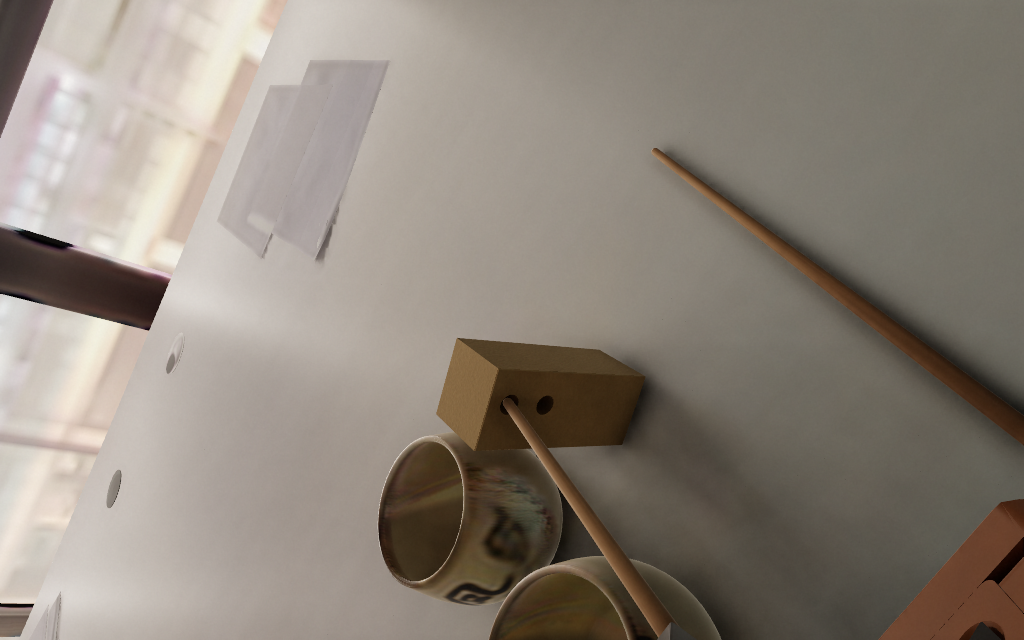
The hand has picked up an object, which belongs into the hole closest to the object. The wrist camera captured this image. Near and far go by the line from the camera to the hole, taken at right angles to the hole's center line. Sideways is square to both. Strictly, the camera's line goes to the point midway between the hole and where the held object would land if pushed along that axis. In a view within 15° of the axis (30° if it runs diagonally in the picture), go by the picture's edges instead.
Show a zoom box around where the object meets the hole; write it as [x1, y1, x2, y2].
[460, 360, 560, 460]
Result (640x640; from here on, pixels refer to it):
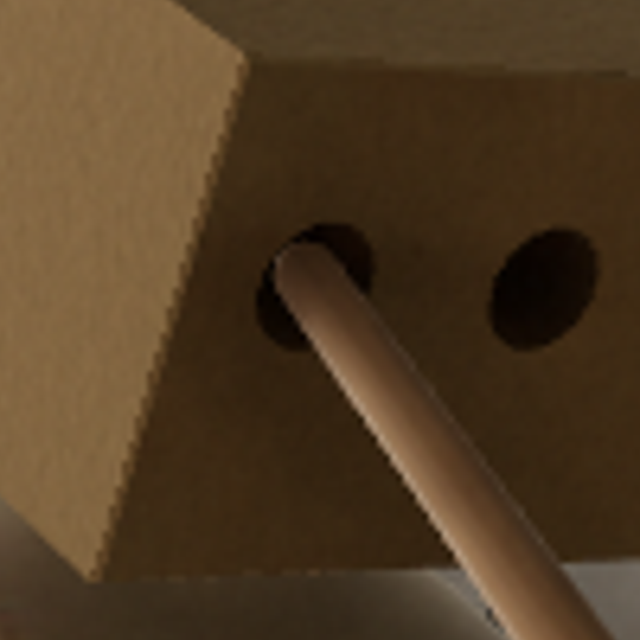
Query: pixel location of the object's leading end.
(294, 257)
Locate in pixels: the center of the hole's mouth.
(316, 286)
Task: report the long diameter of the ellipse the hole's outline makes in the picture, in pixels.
141 px
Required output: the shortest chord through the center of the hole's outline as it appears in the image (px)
101 px
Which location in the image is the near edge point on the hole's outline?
(275, 253)
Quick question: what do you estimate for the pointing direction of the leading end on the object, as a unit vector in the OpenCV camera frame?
[-0.39, -0.44, 0.81]
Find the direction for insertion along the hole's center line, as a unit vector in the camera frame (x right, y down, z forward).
[-0.55, -0.34, 0.76]
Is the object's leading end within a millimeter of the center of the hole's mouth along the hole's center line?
Yes
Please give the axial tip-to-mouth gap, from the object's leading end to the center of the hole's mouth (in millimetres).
0 mm
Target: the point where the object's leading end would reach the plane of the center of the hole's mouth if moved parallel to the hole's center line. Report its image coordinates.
(290, 254)
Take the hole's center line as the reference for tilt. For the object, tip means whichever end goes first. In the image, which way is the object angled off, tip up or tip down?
Tip up
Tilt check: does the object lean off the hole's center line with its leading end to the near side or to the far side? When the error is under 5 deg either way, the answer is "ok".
ok
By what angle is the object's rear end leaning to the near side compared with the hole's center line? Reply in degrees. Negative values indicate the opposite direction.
+4
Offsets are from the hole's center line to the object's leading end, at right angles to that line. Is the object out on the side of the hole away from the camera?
No
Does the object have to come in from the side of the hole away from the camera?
No
